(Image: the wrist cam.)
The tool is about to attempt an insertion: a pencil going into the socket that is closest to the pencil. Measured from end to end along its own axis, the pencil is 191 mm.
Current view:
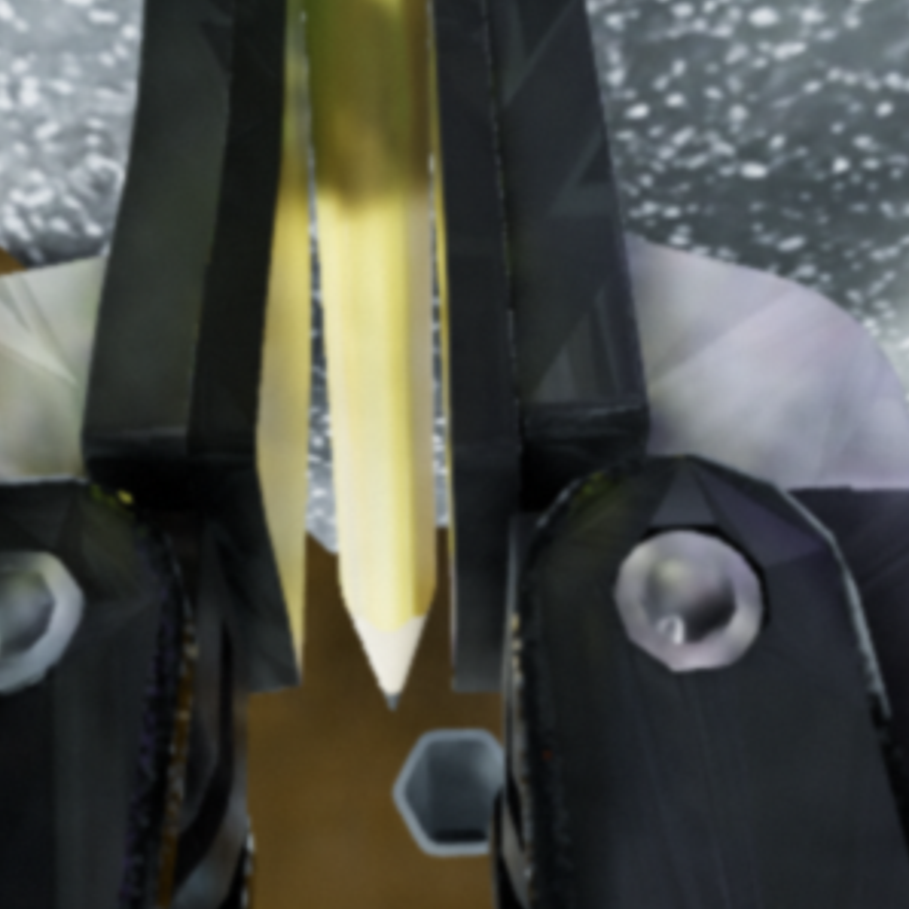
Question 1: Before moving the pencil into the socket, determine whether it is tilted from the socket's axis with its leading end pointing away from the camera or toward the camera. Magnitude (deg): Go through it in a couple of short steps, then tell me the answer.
Leading end at [393, 707]
50 mm back along its center line: [375, 261]
If it were straight, that would be at [366, 323]
The difference has a component of 64.5 px away from the camera
At about 11.99 px/mm, that's 64.5 / 11.99 = 5.4 mm
Its rear end leans asin(5.4 / 50) = 6° that way, so its leading end points toward the camera
=> Toward, 6°

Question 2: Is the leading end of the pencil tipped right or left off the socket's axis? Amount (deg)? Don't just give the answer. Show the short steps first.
Leading end at [393, 707]
50 mm back along its center line: [375, 261]
If it were straight, that would be at [366, 323]
The difference has a component of 10.4 px right
At about 15.38 px/mm, that's 10.4 / 15.38 = 0.7 mm
Its rear end leans asin(0.7 / 50) = 1° that way, so its leading end points left
=> Left, 1°

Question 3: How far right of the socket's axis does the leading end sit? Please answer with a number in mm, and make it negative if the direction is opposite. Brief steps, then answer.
Leading end at [393, 707], socket at [458, 790]
Gap along the axis ≈ 5.9 mm
Pushed straight in, it lands at [395, 740]
Its miss has a component of 60.2 px left
Scale that way ≈ 11.7 px/mm
Offset = 60.2 / 11.7 = 5.1 mm
=> -5.1

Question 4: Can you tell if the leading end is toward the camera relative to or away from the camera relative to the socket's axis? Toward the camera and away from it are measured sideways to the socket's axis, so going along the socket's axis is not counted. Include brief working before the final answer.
Leading end at [393, 707], socket at [458, 790]
Gap along the axis ≈ 5.9 mm
Pushed straight in, it lands at [395, 740]
Its miss has a component of 53.4 px away from the camera
Scale that way ≈ 12.1 px/mm
Offset = 53.4 / 12.1 = 4.4 mm
=> Away
